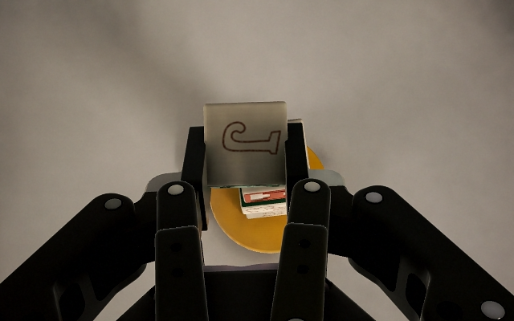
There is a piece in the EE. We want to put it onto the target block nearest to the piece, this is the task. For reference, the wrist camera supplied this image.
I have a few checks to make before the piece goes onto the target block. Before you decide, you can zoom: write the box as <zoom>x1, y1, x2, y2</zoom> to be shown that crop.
<zoom>140, 10, 380, 250</zoom>
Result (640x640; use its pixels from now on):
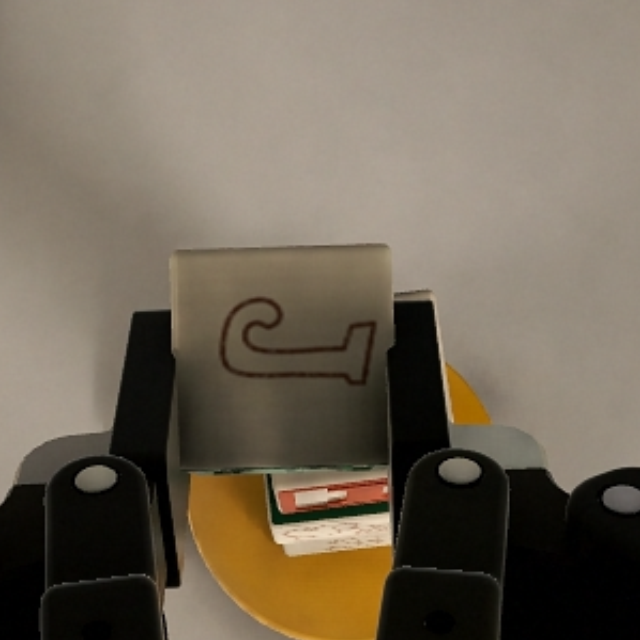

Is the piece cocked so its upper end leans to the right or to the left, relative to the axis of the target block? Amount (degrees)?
0 degrees

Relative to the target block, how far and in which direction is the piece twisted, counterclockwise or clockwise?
It's twisted 6° clockwise.

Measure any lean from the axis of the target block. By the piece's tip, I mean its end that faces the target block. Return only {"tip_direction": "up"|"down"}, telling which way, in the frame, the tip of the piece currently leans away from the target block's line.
{"tip_direction": "up"}

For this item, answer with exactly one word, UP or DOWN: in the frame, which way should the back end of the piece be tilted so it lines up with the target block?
UP

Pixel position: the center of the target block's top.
(354, 388)

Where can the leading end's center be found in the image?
(289, 375)

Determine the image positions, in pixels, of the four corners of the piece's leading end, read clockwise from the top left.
(190, 282), (383, 276), (389, 470), (194, 475)

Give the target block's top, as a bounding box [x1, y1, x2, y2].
[250, 285, 462, 493]

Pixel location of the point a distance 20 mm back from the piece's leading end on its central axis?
(285, 363)

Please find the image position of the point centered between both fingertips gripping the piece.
(286, 359)

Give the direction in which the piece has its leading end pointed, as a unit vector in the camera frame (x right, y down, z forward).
[0.01, 0.07, 1.00]

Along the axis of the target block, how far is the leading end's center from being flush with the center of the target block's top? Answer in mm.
Unclear when looking along the axis: roughly 0 to 23 mm. A look from the side would help.

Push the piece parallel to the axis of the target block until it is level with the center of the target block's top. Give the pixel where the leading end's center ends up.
(290, 386)
